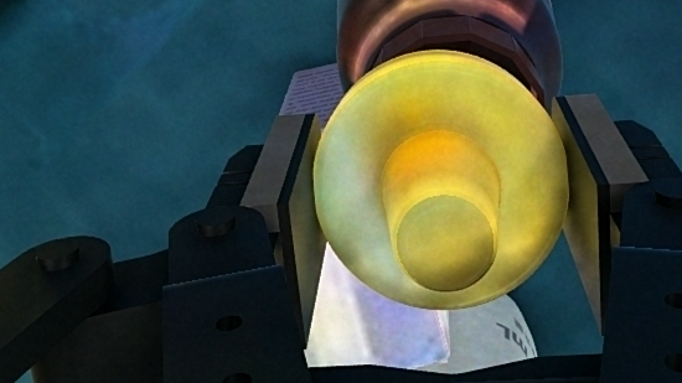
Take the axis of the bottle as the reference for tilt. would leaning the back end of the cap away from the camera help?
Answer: yes

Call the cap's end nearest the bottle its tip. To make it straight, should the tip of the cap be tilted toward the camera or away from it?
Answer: The tip should be tilted 14° toward the camera.

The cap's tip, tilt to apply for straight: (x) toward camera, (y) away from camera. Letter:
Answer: x

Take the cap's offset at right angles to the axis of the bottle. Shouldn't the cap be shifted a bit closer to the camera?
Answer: Yes

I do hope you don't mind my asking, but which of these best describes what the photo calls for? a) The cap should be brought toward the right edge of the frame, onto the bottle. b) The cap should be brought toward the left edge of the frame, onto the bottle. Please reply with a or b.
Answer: a
